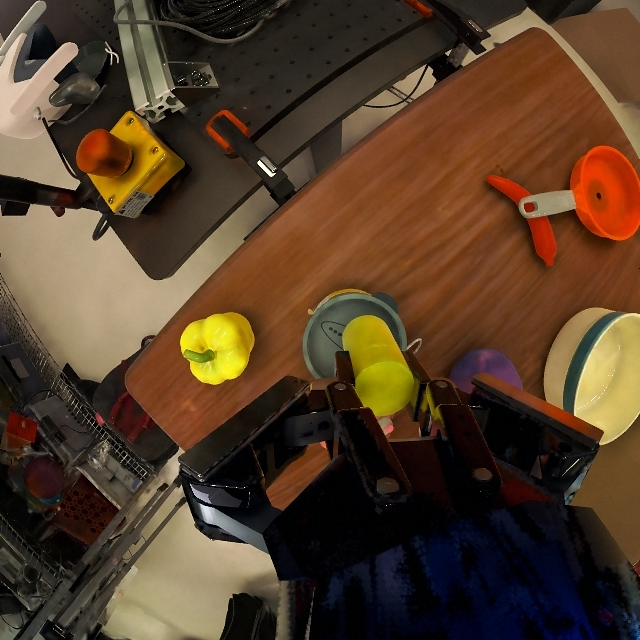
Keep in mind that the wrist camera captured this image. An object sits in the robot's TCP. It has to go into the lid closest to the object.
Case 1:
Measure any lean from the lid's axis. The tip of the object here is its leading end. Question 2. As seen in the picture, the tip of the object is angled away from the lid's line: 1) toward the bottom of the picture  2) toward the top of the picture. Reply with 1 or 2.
2

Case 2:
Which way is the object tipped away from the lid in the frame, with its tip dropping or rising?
rising

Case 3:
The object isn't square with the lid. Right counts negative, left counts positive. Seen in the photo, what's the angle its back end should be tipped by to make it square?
2°

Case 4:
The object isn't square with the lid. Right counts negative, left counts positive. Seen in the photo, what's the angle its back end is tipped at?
-2°

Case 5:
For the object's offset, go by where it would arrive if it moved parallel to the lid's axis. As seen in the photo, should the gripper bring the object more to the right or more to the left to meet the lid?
It should bring it more to the left.

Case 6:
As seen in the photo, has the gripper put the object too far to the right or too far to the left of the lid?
It has put it too far to the right.

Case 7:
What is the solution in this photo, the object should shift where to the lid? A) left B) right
A

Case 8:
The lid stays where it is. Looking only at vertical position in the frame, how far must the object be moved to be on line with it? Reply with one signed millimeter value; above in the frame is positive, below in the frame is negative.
-7 mm

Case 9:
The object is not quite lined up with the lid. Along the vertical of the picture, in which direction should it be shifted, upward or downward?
Downward
